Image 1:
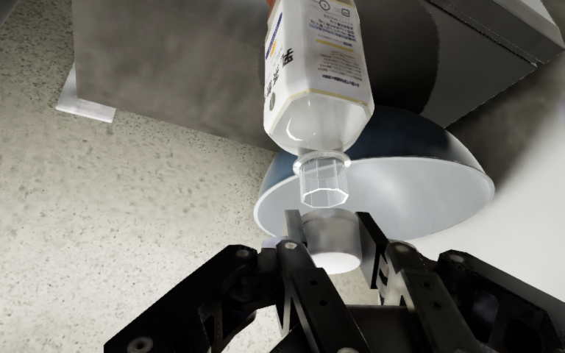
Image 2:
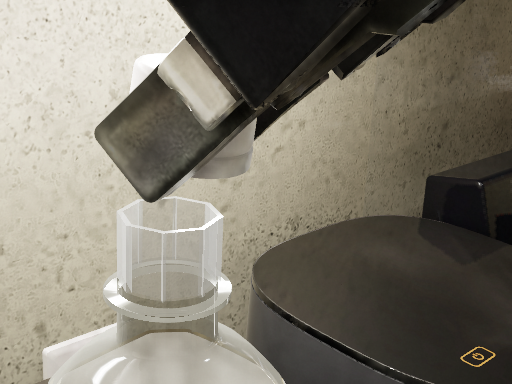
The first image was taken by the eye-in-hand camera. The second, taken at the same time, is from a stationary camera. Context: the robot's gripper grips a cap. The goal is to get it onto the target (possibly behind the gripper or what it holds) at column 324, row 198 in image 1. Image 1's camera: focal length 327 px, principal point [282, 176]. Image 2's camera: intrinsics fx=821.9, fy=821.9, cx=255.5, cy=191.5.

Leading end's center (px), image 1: [327, 223]
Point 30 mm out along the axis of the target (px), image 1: [328, 253]
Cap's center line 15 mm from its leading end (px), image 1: [329, 250]
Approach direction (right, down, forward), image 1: [-0.01, -0.88, 0.48]
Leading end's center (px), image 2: [186, 155]
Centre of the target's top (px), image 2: [170, 213]
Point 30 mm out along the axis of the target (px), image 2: [171, 94]
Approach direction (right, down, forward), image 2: [-0.04, 0.95, 0.32]
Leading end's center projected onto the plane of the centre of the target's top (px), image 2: [185, 215]
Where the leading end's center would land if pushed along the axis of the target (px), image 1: [324, 195]
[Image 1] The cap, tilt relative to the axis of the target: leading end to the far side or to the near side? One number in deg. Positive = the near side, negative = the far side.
-8
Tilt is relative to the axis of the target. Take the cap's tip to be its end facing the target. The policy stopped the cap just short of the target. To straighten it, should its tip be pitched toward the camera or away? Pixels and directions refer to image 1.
Its tip should be pitched toward the camera.
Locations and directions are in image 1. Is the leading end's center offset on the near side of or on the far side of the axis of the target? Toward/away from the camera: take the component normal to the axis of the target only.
Near side
